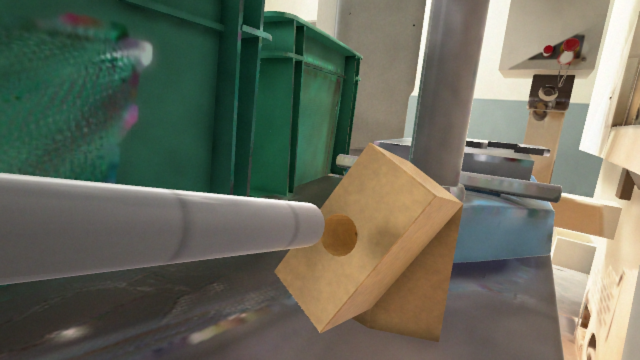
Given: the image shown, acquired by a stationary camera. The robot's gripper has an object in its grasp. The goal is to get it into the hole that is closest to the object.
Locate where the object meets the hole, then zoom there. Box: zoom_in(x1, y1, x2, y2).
zoom_in(130, 110, 380, 360)
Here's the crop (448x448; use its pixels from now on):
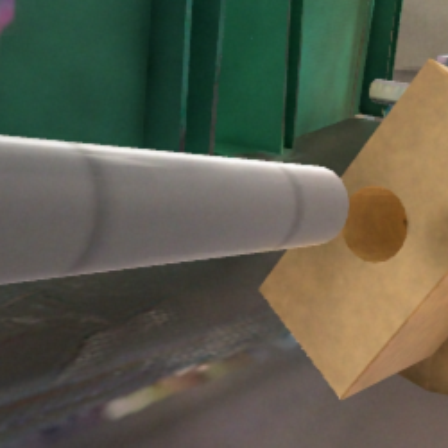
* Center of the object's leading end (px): (317, 205)
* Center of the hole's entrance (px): (373, 223)
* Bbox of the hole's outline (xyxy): [341, 185, 407, 262]
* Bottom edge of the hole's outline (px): (374, 263)
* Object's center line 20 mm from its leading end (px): (224, 206)
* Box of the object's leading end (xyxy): [284, 166, 351, 244]
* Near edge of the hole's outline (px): (407, 223)
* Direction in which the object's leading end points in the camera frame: [0.48, 0.11, 0.87]
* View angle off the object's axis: 31.0°
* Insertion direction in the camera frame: [0.54, 0.11, 0.83]
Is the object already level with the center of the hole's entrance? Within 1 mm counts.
No
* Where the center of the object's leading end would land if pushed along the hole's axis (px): (372, 205)
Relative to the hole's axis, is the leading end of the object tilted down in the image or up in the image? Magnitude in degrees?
0.6° up
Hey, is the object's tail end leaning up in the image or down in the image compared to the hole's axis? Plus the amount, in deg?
0.6° down
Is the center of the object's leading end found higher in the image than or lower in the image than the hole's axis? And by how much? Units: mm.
3 mm higher
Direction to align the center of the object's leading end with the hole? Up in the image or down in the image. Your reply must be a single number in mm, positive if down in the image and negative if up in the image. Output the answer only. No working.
3
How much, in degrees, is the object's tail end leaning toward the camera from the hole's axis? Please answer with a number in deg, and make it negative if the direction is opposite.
4.1
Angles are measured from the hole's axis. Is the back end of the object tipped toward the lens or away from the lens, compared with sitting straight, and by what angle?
Toward the lens, 4.1°
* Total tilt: 4.2°
